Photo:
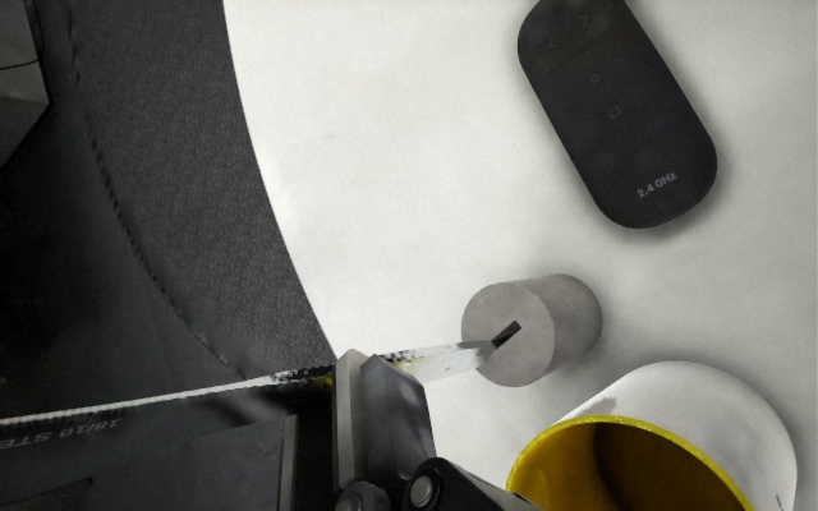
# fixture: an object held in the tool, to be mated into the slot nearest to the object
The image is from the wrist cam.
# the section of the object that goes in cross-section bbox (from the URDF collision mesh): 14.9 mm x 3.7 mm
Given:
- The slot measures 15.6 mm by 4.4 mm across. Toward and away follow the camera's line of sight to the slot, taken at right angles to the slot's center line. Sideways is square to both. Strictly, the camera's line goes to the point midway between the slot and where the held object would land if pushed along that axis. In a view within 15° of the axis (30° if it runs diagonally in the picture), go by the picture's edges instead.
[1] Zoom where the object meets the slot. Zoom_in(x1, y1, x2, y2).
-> zoom_in(390, 270, 560, 440)
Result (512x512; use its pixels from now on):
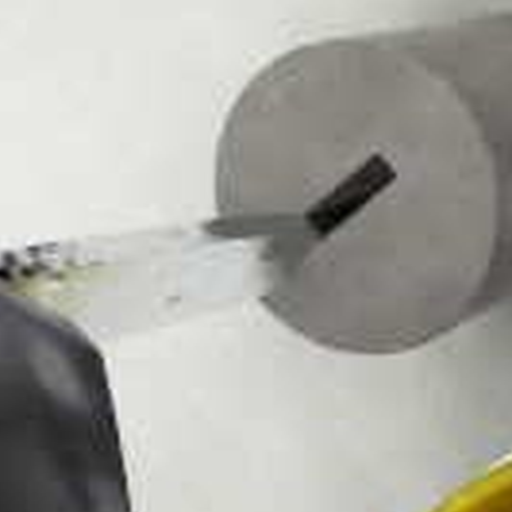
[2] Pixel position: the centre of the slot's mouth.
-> (348, 197)
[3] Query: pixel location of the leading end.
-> (293, 251)
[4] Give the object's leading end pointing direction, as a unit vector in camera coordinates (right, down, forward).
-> [0.52, 0.06, 0.85]
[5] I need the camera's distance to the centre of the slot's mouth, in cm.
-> 24.9 cm
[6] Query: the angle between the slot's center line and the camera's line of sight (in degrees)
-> 28°
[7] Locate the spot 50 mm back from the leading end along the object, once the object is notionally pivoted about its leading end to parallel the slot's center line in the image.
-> (73, 333)
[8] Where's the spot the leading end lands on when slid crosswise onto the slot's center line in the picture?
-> (299, 214)
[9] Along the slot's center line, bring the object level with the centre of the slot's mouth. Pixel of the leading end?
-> (342, 233)
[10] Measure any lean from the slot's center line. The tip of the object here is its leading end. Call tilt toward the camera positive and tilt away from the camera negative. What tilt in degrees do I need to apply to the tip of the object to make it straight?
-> +6°
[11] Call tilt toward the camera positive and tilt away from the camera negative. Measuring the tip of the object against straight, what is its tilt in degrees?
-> -6°
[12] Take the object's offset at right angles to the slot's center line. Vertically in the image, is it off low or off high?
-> Low
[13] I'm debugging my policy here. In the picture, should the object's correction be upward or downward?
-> Upward
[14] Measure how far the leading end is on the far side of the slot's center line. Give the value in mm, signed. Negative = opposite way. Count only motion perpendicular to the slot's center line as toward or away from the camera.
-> +2.8
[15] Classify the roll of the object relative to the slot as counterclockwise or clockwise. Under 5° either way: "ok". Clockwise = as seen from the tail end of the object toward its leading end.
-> counterclockwise
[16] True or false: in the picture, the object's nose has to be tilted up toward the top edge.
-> True
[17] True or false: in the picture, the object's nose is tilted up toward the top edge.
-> False
